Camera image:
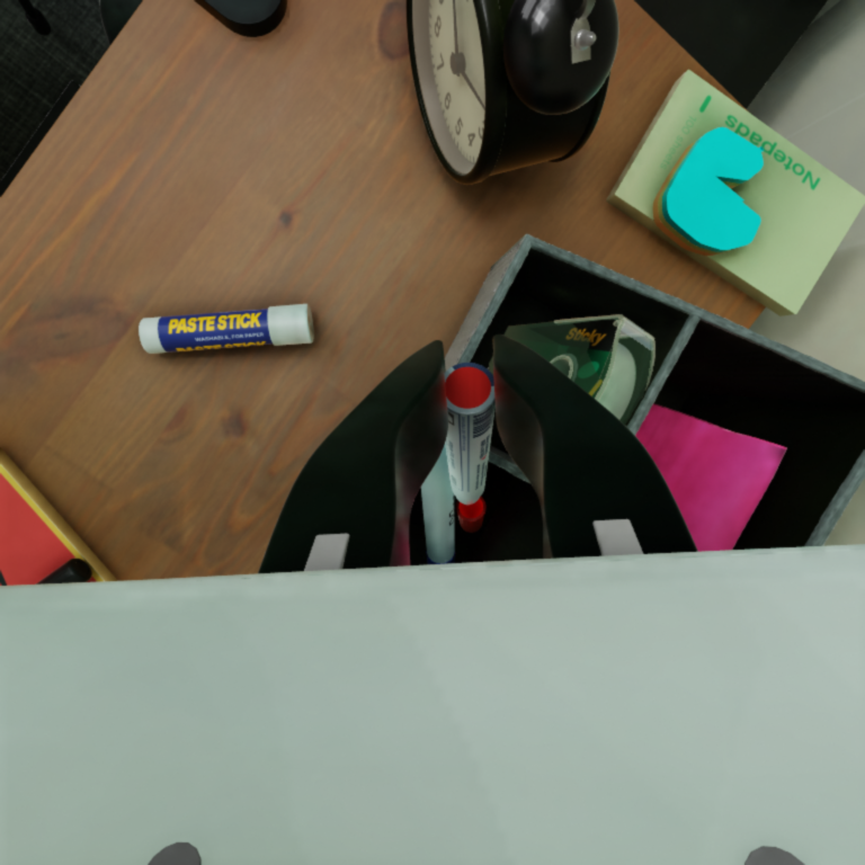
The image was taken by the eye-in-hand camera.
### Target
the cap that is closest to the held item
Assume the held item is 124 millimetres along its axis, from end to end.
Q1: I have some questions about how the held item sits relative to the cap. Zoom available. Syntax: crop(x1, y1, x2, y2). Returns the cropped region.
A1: crop(400, 460, 520, 580)
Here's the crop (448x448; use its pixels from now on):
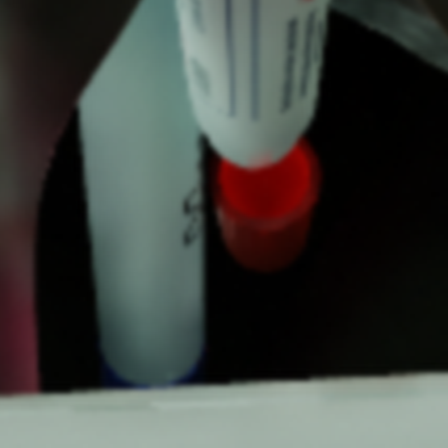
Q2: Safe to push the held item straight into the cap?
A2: Yes. It's lined up and straight, so push it straight in.
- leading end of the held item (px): (253,158)
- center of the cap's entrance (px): (264,175)
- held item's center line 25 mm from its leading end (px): (252,104)
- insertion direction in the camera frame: [0.07, 0.38, 0.92]
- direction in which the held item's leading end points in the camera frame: [0.06, 0.38, 0.92]
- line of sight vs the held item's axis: 15°
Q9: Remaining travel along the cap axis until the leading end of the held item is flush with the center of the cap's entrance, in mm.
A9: Unclear when looking along the axis: probably 0 to 22 mm. A side view would settle it.
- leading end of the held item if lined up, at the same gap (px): (264,161)
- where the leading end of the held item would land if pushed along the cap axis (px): (253,172)
